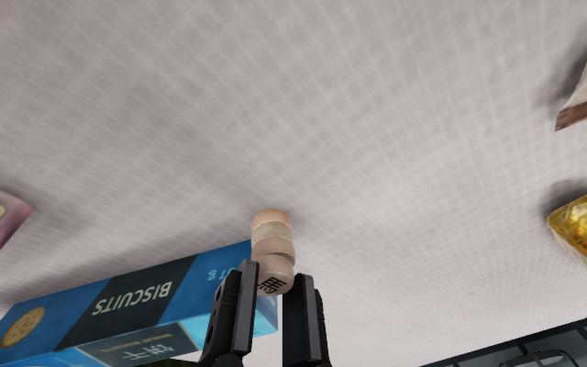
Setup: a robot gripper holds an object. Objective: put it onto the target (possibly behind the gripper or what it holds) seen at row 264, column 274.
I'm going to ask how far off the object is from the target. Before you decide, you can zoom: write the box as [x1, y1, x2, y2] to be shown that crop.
[220, 230, 320, 330]
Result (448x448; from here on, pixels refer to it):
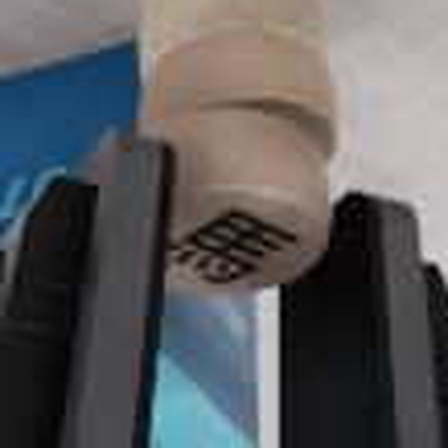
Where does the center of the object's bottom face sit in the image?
[224, 164]
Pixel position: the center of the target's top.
[241, 154]
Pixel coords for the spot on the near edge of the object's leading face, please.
[220, 104]
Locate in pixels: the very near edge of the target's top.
[239, 97]
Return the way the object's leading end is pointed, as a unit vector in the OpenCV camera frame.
[-0.06, -0.63, 0.78]
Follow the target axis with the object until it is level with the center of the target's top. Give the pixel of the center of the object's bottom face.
[223, 148]
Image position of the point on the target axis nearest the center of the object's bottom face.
[242, 170]
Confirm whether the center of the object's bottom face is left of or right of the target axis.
left
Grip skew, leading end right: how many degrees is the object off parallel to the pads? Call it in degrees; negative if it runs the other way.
0
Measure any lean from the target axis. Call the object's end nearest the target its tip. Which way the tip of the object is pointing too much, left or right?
It points too much to the right.
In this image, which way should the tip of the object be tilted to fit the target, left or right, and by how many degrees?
Left, 3 degrees
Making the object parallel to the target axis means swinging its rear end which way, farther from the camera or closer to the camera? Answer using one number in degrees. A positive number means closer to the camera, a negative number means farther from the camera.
-2
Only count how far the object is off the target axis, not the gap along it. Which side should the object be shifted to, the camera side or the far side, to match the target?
The far side, 1.6 mm.
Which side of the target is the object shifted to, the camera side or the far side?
The camera side, 1.6 mm.
